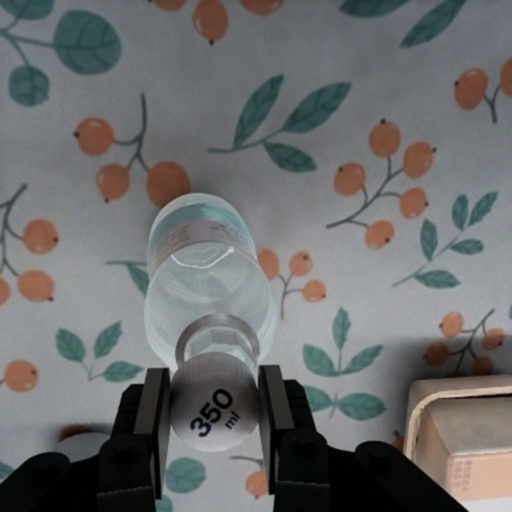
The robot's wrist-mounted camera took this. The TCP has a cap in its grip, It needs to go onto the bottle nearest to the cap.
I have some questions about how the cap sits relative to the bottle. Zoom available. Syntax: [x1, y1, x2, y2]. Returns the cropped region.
[150, 310, 290, 450]
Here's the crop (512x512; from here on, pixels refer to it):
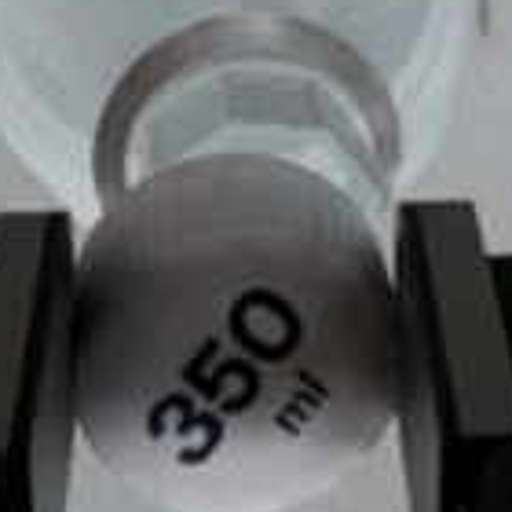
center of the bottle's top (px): [260, 228]
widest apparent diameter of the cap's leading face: 319 px
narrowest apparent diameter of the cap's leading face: 278 px
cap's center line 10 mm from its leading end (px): [237, 352]
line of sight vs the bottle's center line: 31°
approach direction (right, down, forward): [-0.14, -0.33, 0.93]
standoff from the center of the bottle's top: 10.2 mm
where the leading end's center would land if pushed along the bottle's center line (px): [222, 237]
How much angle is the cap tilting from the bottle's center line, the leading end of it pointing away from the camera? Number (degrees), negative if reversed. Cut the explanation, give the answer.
3
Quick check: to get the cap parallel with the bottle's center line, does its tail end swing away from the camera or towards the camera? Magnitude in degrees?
3° away
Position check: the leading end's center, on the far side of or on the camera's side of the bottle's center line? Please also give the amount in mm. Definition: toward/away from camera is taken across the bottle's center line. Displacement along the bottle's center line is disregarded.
0.3 mm to the far side
